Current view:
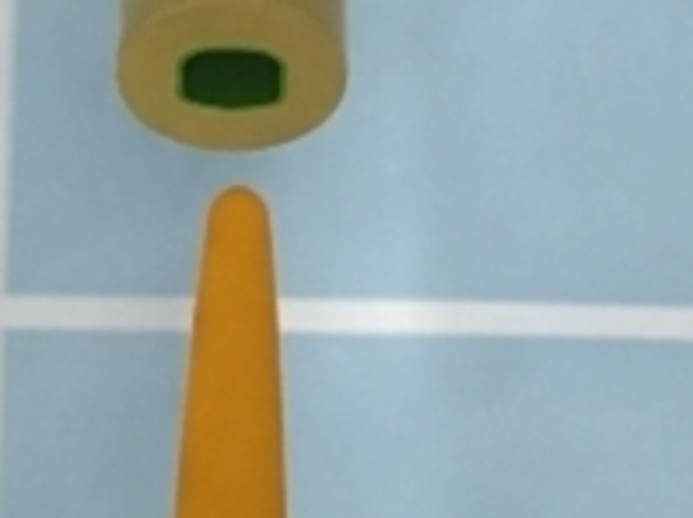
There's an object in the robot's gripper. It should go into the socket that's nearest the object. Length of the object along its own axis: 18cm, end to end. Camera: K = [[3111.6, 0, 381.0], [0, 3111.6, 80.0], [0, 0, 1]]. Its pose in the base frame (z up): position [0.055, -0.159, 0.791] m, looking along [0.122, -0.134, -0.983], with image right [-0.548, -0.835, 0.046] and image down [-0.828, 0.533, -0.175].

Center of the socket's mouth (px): (231, 80)
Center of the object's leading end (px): (239, 190)
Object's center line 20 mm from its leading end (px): (232, 442)
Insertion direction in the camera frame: [-0.01, -0.77, 0.64]
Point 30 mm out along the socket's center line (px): (224, 446)
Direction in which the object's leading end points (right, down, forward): [-0.01, -0.77, 0.63]
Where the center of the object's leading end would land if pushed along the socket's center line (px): (241, 89)
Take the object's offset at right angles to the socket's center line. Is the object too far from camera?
Yes
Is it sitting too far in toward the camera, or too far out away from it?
Too far out away from it
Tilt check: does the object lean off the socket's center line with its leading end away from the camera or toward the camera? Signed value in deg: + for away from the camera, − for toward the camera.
-0.8
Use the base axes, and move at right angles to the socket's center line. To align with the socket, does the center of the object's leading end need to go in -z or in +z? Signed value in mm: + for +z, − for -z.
+0.9
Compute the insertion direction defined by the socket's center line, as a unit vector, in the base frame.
[0.72, -0.48, -0.50]
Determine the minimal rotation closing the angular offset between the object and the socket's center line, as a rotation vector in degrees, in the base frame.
[1, 1, 0]
